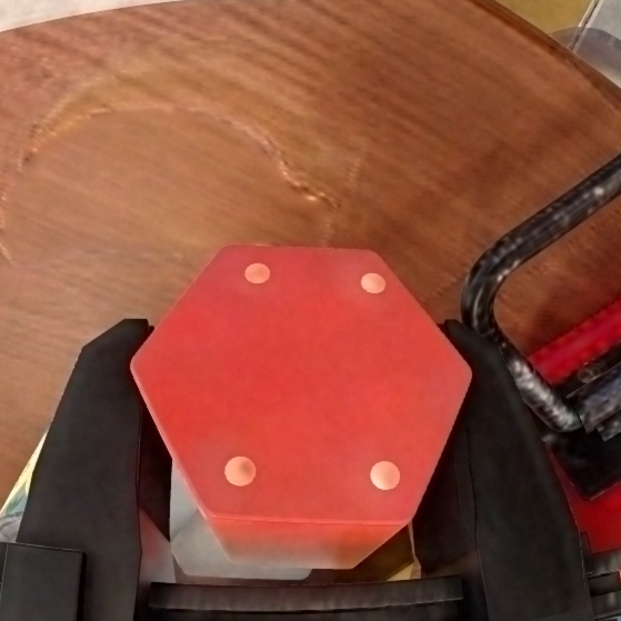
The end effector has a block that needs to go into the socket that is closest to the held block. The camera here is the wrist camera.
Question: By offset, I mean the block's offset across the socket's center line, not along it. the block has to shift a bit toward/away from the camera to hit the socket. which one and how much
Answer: away, 2.0 mm

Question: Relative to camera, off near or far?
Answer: Near

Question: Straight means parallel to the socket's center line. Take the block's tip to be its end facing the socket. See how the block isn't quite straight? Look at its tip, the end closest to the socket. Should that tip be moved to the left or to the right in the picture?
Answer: Right

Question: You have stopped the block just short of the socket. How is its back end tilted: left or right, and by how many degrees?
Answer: Right, 2.8°

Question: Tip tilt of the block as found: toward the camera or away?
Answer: As found, the tip is tilted 18.4° away from the camera.
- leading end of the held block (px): x=290, y=468
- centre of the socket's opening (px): x=247, y=491
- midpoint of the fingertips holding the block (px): x=291, y=367
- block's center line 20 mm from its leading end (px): x=296, y=429
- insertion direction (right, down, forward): [0.05, 0.78, 0.62]
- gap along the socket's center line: 8.5 mm
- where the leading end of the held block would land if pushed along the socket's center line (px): x=293, y=493
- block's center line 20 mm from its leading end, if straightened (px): x=283, y=395
